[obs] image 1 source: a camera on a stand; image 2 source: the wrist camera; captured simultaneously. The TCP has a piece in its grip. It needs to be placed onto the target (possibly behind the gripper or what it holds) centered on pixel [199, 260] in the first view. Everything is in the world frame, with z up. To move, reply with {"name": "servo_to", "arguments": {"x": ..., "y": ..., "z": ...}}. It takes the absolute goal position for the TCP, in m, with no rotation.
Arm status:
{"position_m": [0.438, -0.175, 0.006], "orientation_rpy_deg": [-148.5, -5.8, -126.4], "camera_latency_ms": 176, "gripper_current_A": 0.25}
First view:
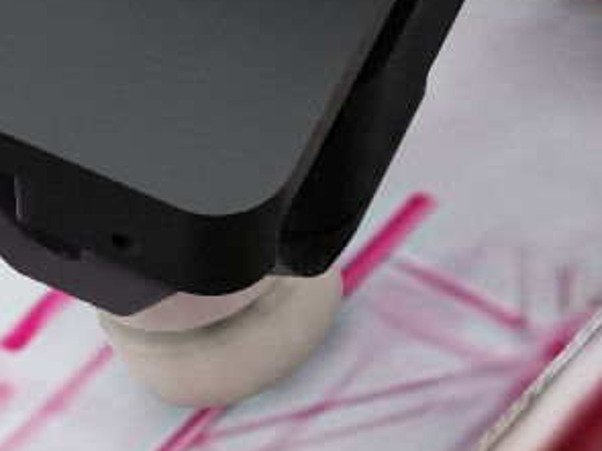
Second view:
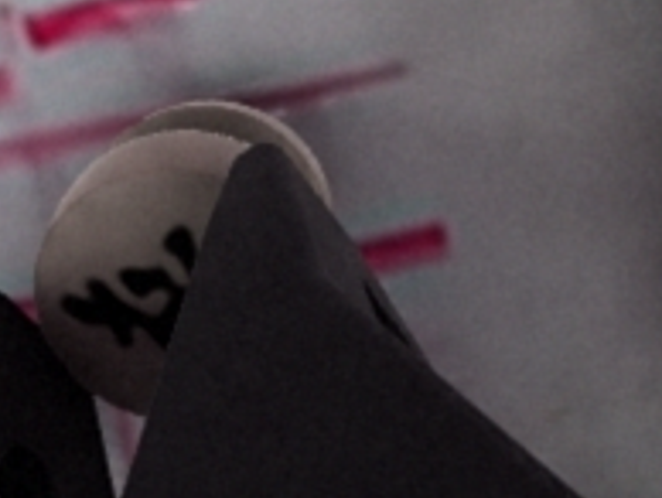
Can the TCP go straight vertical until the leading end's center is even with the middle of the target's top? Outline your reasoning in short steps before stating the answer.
Now at [0.438, -0.175, 0.006]
Move by [0.000, 0.000, -0.006]
x: 0.438 + 0.000 = 0.438
y: -0.175 + 0.000 = -0.175
z: 0.006 - 0.006 = 0.000
So: {"name": "servo_to", "arguments": {"x": 0.438, "y": -0.175, "z": 0.000}}
